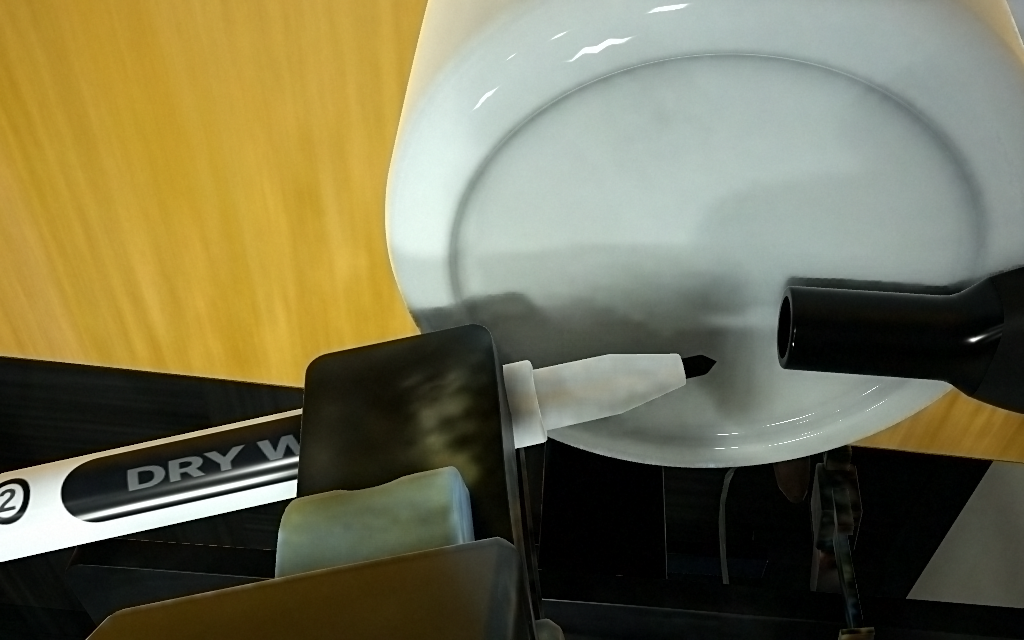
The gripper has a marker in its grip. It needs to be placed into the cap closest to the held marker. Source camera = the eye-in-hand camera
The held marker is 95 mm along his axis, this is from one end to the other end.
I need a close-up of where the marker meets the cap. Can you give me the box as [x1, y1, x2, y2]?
[470, 130, 890, 550]
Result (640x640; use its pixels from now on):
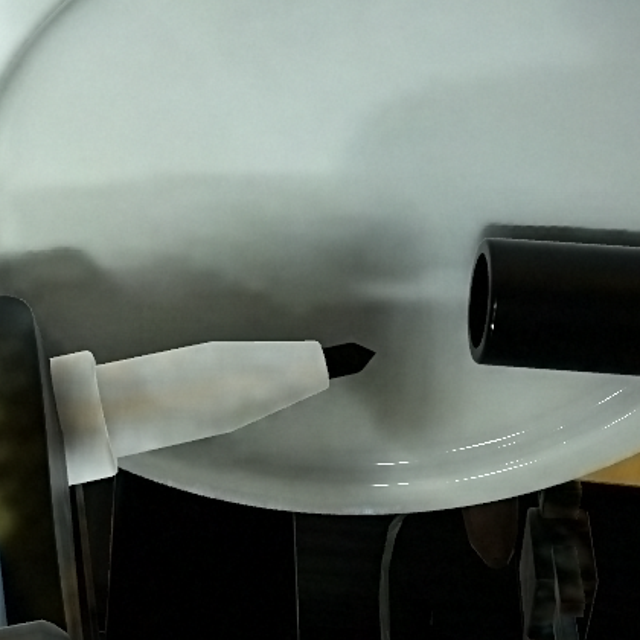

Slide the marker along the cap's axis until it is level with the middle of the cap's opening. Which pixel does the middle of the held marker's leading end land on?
[483, 360]

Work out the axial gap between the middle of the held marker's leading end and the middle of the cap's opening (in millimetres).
8.0

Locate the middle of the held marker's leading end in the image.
[376, 352]

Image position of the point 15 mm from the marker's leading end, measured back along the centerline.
[182, 395]

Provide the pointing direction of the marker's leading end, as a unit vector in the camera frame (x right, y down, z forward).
[0.97, -0.22, -0.06]

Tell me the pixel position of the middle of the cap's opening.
[479, 300]

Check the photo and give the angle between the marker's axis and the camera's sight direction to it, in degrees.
82

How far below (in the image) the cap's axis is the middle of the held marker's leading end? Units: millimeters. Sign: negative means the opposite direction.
4.5

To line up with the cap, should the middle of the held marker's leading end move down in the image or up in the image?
Up

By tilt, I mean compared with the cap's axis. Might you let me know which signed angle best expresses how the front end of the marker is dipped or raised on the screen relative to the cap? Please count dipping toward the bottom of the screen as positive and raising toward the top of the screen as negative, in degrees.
-16°

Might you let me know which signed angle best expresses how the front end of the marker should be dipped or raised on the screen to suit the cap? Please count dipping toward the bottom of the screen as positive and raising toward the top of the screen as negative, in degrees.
+16°

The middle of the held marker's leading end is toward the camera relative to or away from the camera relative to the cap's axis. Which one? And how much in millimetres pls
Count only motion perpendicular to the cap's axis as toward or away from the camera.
3.4 mm toward

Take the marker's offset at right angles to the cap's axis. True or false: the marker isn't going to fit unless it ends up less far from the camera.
False
